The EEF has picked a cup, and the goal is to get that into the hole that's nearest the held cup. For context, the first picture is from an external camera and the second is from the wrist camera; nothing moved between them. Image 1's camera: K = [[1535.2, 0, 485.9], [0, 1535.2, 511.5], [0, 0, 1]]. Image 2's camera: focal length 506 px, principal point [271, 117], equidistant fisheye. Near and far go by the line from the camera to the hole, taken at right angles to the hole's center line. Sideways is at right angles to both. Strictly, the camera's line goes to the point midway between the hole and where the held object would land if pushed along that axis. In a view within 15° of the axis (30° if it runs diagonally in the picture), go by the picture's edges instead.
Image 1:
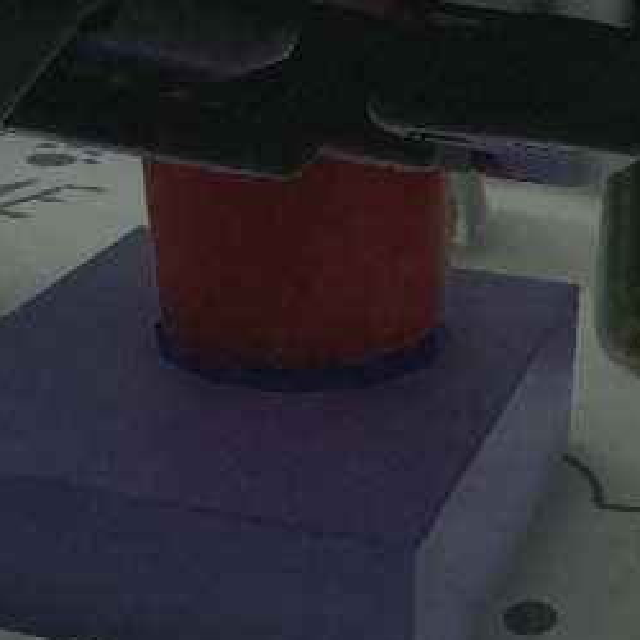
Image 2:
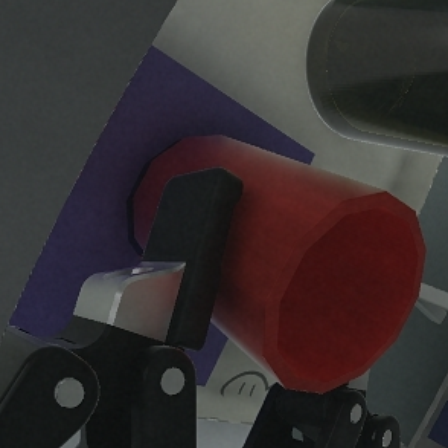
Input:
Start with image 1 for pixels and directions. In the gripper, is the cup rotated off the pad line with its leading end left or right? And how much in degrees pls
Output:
1 degree right

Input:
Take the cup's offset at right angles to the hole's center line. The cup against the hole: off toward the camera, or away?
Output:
away

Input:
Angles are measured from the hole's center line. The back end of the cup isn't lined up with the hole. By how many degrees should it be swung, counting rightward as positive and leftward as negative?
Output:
+2°

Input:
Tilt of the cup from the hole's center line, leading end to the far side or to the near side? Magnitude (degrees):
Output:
2 degrees to the far side
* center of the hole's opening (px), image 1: [303, 330]
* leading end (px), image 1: [304, 304]
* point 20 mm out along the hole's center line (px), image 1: [301, 205]
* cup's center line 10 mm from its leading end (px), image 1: [300, 243]
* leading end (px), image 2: [202, 207]
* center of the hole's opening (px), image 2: [194, 210]
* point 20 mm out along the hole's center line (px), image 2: [230, 229]
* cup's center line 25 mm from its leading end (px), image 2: [246, 235]
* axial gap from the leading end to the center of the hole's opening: 0.0037 m
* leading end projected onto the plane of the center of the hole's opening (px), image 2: [196, 204]
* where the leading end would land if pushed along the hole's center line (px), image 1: [305, 326]

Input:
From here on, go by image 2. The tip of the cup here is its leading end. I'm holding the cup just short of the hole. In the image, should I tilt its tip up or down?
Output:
Down
